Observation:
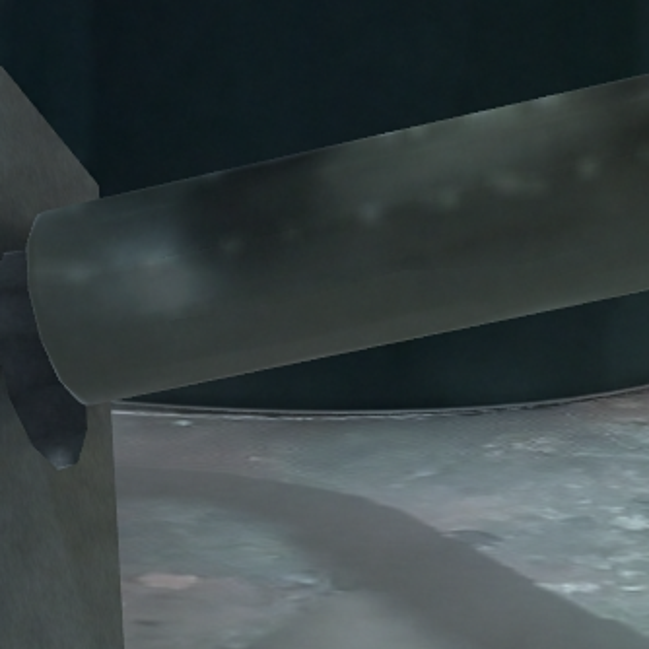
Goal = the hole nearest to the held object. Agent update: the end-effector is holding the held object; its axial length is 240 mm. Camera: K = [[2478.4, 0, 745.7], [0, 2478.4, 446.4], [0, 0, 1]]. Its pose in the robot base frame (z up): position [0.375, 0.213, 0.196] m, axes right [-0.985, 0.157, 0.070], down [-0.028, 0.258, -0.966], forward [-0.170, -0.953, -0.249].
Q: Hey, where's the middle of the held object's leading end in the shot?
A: (60, 310)
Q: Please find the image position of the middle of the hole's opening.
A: (41, 359)
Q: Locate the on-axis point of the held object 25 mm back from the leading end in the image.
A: (234, 272)
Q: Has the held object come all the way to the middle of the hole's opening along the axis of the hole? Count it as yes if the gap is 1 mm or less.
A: no
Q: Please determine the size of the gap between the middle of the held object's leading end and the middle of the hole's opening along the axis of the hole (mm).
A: 3
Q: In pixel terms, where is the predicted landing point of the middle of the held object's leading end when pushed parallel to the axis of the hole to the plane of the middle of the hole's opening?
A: (37, 315)
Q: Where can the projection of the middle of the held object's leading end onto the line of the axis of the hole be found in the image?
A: (65, 354)
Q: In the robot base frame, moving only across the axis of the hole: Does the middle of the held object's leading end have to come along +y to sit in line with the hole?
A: yes
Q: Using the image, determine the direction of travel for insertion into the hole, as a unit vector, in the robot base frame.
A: [0.94, -0.18, -0.29]
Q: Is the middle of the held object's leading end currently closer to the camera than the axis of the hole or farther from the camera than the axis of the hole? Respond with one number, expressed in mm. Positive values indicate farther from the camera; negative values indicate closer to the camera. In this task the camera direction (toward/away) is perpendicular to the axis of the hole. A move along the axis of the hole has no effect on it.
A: 2
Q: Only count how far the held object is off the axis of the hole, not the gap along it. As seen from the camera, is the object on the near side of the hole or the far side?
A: far
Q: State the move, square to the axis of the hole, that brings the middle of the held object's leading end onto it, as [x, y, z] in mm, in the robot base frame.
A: [-1.0, 3.5, -5.3]
